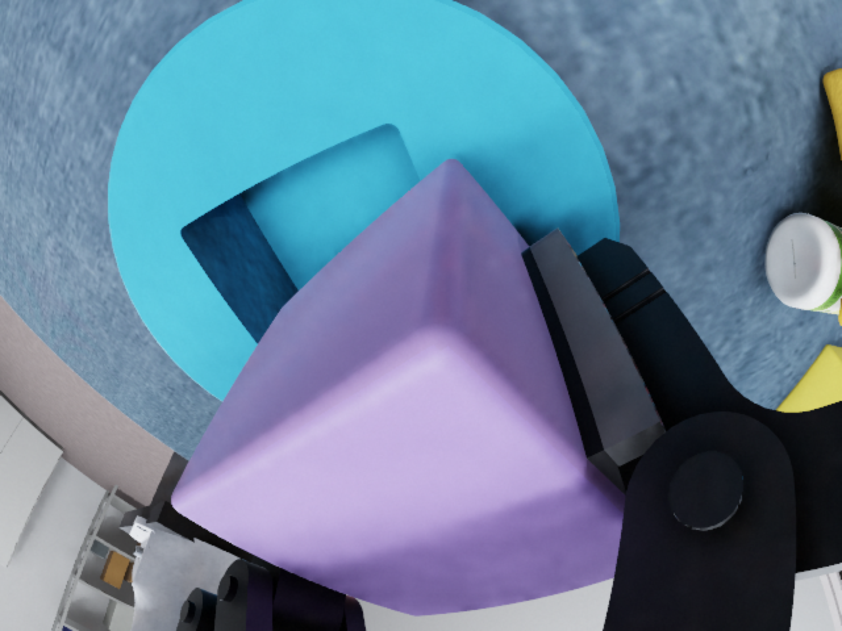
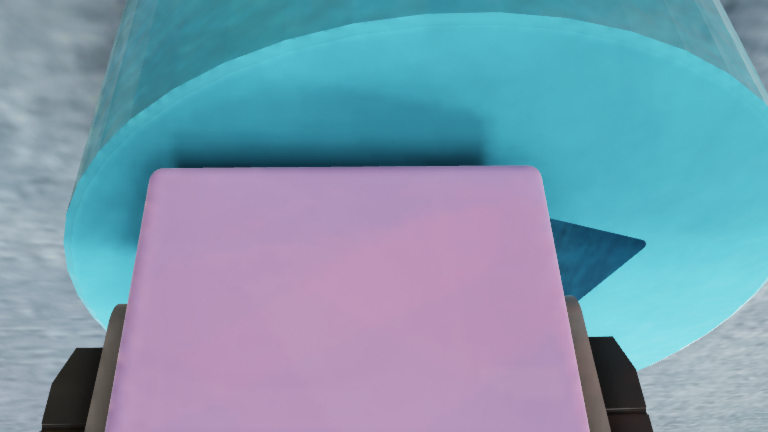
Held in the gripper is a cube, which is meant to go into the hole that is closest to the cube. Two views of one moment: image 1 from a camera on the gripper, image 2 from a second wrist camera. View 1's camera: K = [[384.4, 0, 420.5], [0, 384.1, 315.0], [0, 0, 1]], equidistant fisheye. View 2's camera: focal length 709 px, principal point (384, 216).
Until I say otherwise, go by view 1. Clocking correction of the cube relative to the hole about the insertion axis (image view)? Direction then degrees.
CW 21.0 deg
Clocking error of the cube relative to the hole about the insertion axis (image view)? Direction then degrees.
CCW 21.0 deg
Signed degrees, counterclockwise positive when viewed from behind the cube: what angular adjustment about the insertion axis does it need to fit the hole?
-21.0
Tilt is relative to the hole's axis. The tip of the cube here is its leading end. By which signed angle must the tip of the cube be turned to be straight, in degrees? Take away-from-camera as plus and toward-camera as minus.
-2.6°
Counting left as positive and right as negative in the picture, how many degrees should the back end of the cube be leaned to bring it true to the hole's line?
-3.0°
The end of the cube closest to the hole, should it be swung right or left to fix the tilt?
It should be swung left.
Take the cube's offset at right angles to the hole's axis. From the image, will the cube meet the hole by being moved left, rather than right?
Yes
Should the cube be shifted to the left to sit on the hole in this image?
Yes
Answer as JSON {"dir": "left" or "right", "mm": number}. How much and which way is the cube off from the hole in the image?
{"dir": "right", "mm": 24.9}
